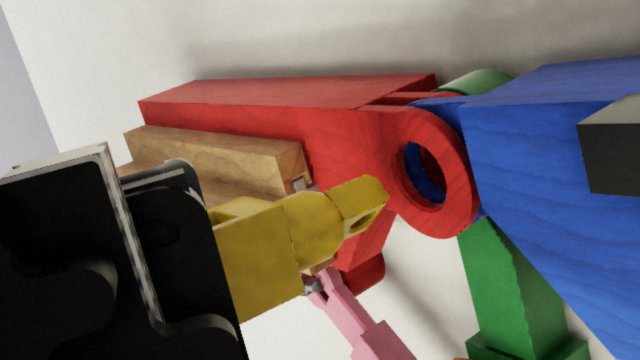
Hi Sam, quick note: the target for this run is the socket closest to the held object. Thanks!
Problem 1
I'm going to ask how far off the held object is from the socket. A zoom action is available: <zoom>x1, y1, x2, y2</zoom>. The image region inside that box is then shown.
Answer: <zoom>150, 40, 470, 360</zoom>
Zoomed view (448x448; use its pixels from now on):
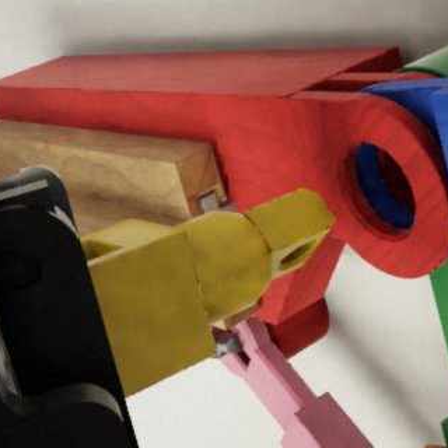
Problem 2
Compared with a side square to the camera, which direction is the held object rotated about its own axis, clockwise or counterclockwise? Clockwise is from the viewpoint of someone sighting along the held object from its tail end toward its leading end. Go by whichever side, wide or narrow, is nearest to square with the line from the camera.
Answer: counterclockwise
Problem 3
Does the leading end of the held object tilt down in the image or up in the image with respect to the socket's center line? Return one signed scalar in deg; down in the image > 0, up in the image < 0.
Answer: 4
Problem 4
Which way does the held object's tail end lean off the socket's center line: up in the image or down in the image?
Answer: up
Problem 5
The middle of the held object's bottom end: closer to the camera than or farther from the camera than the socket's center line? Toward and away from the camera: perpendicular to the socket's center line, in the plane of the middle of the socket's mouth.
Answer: farther
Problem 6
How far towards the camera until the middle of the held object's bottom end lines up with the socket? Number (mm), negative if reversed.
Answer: 7.2
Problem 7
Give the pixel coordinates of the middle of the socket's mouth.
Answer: [374, 191]
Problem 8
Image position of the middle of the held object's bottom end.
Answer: [315, 222]
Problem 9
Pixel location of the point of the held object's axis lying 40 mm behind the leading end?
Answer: [129, 302]
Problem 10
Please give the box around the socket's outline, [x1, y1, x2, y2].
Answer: [339, 143, 413, 239]
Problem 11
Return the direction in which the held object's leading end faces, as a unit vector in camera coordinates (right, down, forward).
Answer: [0.81, -0.32, 0.49]
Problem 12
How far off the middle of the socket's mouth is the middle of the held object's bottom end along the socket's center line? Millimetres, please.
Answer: 9.8 mm
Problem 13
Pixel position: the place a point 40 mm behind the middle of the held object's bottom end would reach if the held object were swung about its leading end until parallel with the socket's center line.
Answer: [136, 319]
